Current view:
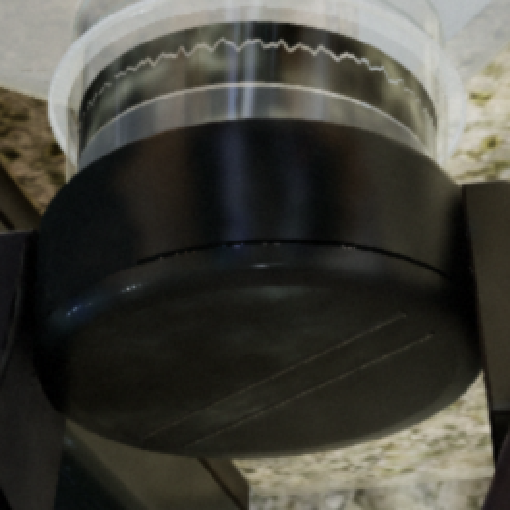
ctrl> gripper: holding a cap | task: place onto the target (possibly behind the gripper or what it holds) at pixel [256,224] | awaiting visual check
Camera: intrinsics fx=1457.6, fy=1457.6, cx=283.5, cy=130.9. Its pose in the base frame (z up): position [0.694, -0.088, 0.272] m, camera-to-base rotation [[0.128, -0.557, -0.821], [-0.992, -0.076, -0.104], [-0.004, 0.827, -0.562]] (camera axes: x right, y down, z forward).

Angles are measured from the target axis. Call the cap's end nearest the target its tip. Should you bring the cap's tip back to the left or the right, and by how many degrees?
The right, 3.4°

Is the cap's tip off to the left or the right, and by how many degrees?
The left, 3.4°

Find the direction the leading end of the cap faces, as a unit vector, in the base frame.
[-0.01, 0.06, -1.00]

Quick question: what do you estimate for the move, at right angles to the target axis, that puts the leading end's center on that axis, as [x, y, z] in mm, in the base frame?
[0.2, 0.0, 0.0]

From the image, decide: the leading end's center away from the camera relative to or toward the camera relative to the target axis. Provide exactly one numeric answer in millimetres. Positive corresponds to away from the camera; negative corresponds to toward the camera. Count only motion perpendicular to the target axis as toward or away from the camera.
0.2

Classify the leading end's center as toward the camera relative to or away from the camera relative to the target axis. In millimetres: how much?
0.2 mm away

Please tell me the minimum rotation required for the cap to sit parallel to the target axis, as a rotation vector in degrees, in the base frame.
[-3, 0, 0]

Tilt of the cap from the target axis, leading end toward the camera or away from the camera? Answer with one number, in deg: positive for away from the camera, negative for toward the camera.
0.0

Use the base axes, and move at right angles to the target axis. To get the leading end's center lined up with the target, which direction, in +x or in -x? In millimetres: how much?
0.2 mm +x

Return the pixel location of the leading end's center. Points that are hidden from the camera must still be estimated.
(255, 237)

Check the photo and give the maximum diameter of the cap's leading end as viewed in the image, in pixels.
433

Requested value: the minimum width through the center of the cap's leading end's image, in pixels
217

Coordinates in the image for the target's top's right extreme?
(447, 228)

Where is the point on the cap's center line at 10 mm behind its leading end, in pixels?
(259, 307)

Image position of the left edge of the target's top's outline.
(64, 221)

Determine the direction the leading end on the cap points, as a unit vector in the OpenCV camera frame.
[-0.06, -0.83, 0.56]

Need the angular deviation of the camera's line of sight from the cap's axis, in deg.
60.0

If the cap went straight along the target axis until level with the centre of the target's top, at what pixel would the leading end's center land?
(255, 225)
